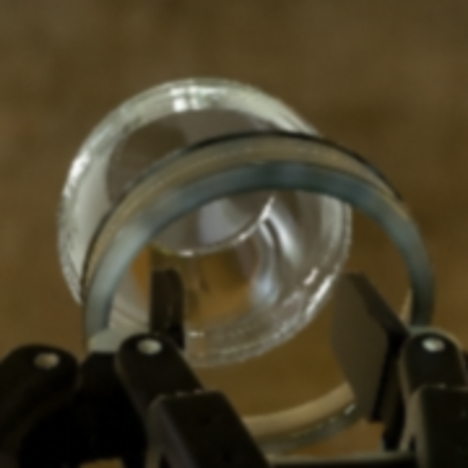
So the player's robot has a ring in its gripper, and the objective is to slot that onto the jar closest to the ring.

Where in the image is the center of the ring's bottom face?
[254, 293]

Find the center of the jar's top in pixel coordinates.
[209, 243]

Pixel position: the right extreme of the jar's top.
[350, 202]

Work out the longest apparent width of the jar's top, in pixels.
293 px

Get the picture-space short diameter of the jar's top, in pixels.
267 px

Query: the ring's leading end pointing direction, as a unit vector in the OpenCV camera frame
[0.04, -0.42, 0.91]

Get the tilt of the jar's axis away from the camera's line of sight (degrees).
25°

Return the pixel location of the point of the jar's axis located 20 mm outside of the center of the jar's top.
[216, 275]

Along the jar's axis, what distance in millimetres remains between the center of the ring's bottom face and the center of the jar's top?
21.4 mm

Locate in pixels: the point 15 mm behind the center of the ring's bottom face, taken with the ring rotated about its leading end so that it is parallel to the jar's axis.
[264, 323]

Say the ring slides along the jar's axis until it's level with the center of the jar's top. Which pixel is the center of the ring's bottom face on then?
[243, 258]

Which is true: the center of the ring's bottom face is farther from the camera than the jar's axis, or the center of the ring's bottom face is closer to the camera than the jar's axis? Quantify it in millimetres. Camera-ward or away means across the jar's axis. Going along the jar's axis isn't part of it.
farther, 7.2 mm

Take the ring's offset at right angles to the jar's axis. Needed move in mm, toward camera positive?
7.2 mm

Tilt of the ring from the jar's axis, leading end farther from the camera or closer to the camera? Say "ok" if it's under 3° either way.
closer

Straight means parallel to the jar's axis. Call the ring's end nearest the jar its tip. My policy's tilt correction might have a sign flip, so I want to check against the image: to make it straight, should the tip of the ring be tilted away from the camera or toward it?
The tip should be tilted away from the camera.
